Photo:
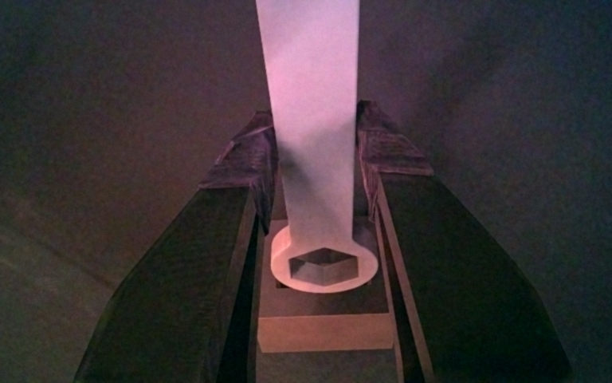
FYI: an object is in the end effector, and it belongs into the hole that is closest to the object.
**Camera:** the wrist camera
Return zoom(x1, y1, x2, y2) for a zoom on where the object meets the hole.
zoom(160, 0, 540, 380)
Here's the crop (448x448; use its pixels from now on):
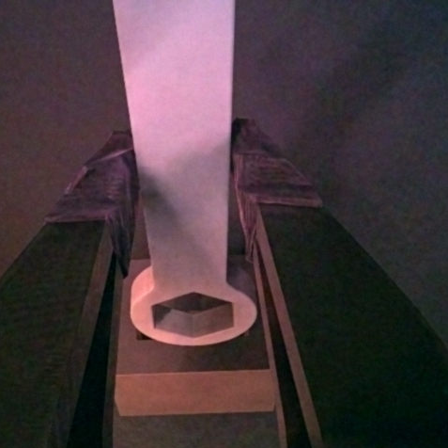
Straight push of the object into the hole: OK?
Not yet. Move the object 0.08 cm to the left and 0.97 cm further from the camera. Then slide it straight in.
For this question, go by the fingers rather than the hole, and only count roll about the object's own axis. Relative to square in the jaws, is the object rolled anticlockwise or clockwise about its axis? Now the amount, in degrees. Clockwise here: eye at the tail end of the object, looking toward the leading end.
0°
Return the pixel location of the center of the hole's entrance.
[192, 324]
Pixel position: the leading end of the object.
[195, 333]
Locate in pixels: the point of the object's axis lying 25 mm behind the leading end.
[192, 292]
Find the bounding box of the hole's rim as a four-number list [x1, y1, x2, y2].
[136, 308, 249, 340]
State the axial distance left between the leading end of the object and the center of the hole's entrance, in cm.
1.21
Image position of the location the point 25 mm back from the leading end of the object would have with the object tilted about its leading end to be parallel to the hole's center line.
[192, 292]
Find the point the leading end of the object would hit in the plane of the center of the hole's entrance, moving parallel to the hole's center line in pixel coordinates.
[196, 349]
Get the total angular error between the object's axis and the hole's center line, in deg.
0
